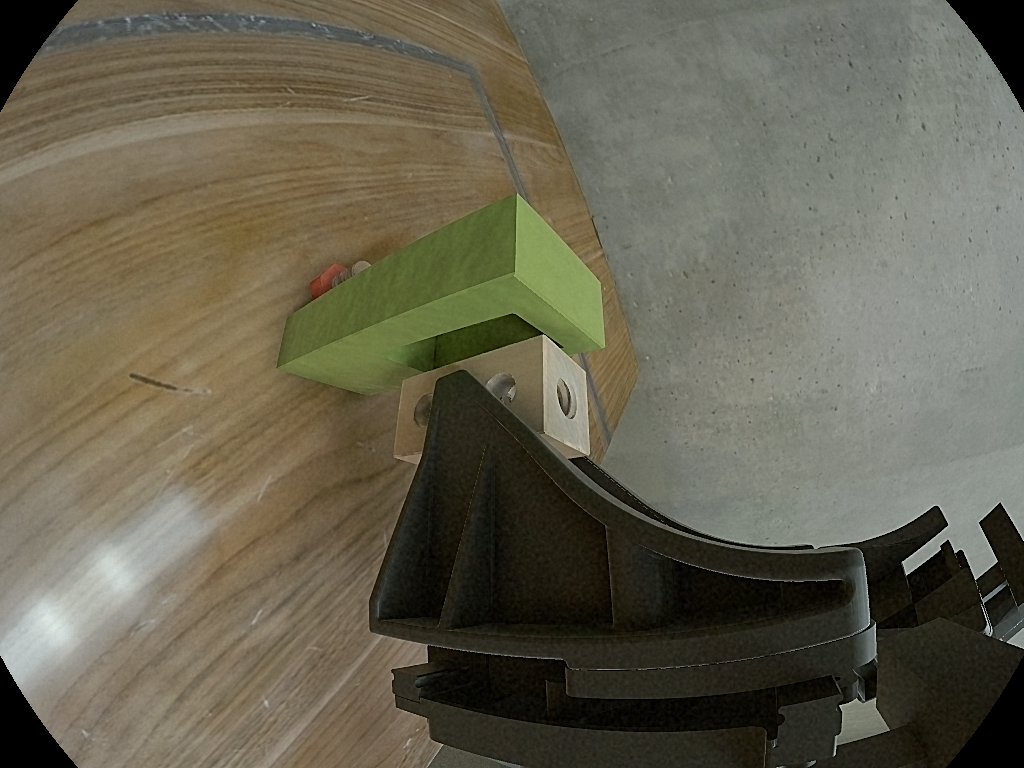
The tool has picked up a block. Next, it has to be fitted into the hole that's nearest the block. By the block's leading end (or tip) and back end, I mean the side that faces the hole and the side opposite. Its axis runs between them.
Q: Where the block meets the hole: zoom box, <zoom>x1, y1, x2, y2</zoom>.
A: <zoom>320, 150, 730, 560</zoom>
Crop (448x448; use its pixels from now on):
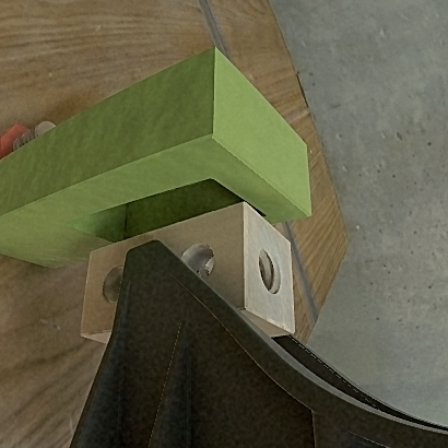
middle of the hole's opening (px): x=158, y=219
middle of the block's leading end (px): x=185, y=245
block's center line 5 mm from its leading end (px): x=185, y=260
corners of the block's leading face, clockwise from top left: x=89, y=250, x=245, y=199, x=290, y=241, x=145, y=277
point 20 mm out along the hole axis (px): x=154, y=279
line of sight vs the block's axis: 64 deg
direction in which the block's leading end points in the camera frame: [0.02, -0.91, 0.41]
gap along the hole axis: 7.6 mm
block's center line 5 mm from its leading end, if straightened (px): x=185, y=260
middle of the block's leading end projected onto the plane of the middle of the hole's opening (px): x=186, y=223
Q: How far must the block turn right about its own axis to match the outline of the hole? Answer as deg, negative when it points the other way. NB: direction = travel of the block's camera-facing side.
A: 0
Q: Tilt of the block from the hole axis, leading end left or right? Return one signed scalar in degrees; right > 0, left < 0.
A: 1
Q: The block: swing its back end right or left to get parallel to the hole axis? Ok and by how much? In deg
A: right, 1 deg
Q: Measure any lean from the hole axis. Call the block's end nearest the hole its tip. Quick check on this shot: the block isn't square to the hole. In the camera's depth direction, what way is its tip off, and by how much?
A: Away from the camera, 8°
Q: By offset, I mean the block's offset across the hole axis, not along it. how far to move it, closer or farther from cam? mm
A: closer, 3.0 mm
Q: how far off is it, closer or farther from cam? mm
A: farther, 3.0 mm
